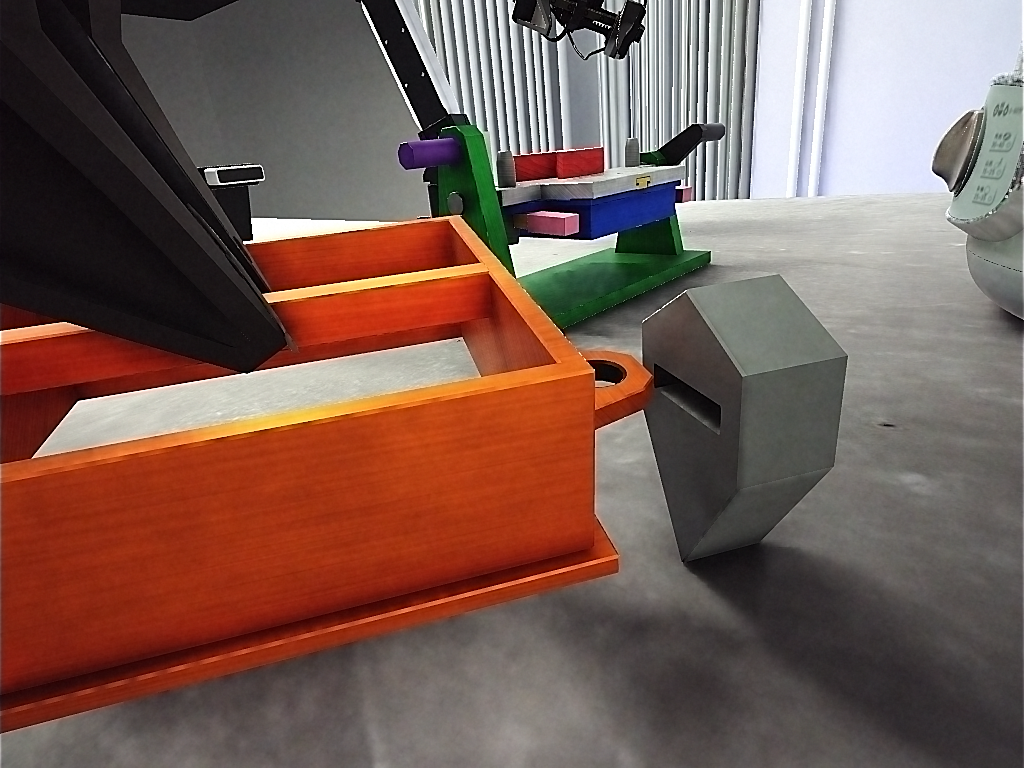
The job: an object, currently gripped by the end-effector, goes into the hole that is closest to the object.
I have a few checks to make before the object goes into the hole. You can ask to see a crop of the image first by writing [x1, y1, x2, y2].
[120, 138, 750, 768]
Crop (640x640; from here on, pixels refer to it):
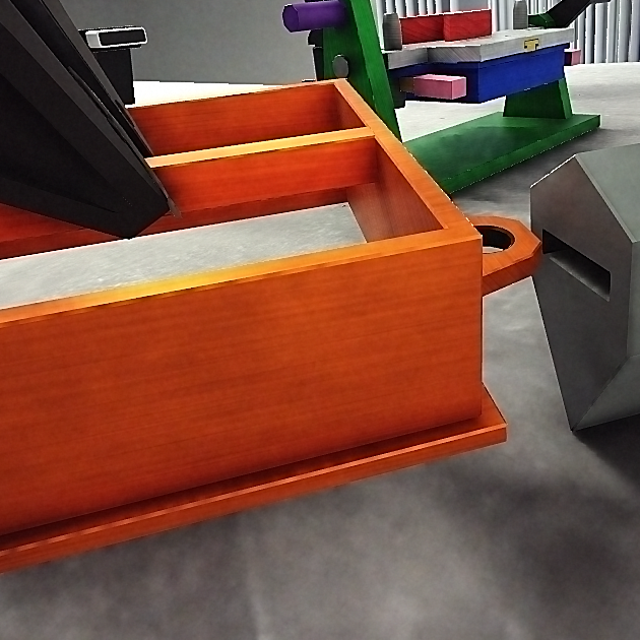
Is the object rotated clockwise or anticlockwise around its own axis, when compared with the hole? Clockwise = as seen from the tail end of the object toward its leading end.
Clockwise
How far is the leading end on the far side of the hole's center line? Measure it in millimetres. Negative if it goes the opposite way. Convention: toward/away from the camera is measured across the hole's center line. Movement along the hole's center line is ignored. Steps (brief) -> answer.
Leading end at (530, 240), hole at (572, 262)
Gap along the axis ≈ 7.1 mm
Pushed straight in, it lands at (556, 235)
Its miss has a component of 10.2 px further from the camera
Scale that way ≈ 1.94 px/mm
Offset = 10.2 / 1.94 = 5.3 mm
Answer: 5.3
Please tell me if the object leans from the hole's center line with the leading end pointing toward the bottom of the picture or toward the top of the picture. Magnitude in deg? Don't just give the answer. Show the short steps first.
Leading end at (530, 240)
50 mm back along its center line: (327, 279)
If it were straight, that would be at (327, 279)
The difference has a component of 0.1 px toward the top of the picture
At about 4.41 px/mm, that's 0.1 / 4.41 = 0.0 mm
Its tail end leans asin(0.0 / 50) = 0° that way
Answer: 0°
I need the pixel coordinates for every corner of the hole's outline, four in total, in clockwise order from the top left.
(542, 228), (610, 272), (609, 302), (542, 253)
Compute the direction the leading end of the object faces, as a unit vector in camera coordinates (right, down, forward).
[0.96, -0.18, 0.19]
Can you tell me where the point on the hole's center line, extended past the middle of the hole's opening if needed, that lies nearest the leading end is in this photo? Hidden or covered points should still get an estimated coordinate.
(545, 267)
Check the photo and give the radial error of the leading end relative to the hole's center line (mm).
8.7 mm
